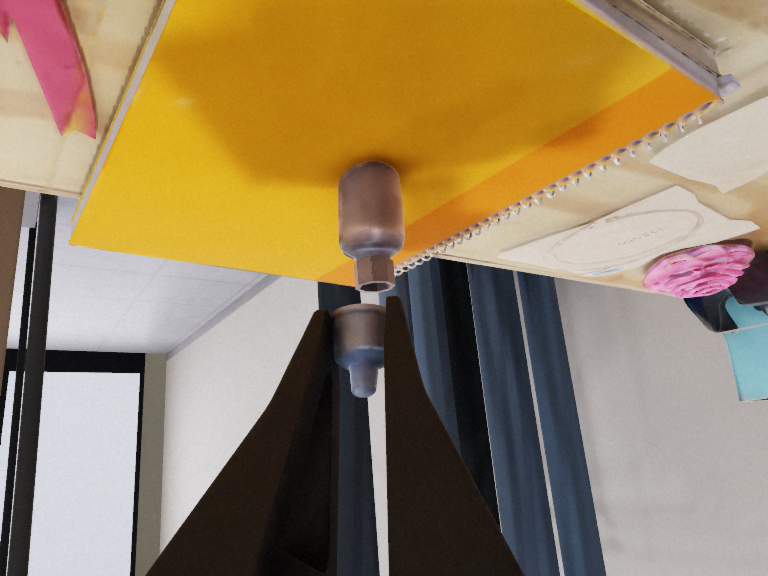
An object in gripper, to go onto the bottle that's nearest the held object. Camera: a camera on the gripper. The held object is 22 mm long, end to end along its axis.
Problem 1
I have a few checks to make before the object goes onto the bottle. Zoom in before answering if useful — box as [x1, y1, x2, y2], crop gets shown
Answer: [180, 160, 490, 470]
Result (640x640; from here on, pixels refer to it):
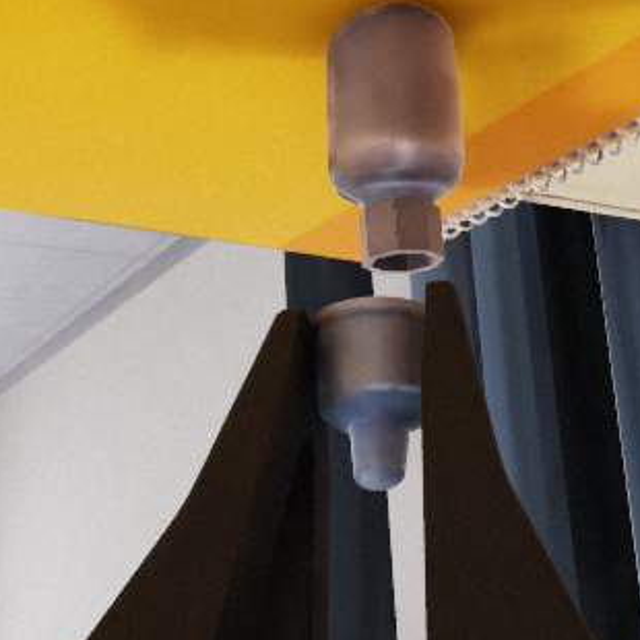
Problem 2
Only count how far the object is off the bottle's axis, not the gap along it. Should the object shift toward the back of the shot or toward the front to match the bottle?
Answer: Toward the back
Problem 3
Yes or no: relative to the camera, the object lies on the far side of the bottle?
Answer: No
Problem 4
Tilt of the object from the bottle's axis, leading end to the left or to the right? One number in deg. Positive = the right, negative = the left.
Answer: 2
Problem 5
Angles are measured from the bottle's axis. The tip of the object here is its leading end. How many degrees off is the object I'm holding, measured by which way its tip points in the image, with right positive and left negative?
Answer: 2°
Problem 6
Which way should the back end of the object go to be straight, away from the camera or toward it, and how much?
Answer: Away from the camera, 12 degrees.
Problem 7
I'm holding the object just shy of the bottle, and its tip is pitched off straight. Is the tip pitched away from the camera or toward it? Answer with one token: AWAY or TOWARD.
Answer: AWAY
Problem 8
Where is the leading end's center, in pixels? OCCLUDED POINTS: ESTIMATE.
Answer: (375, 323)
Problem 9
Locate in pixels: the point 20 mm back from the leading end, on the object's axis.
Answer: (378, 469)
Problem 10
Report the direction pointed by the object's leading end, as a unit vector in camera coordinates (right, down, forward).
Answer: [-0.04, -0.87, 0.49]
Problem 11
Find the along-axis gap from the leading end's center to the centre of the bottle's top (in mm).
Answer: 15 mm
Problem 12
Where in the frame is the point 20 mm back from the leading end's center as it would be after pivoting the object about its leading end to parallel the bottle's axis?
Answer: (385, 476)
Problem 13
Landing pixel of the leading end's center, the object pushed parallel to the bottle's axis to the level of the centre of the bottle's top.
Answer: (367, 216)
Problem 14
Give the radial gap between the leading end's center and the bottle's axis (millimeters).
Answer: 23 mm
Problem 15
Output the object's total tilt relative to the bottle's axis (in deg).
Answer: 12°
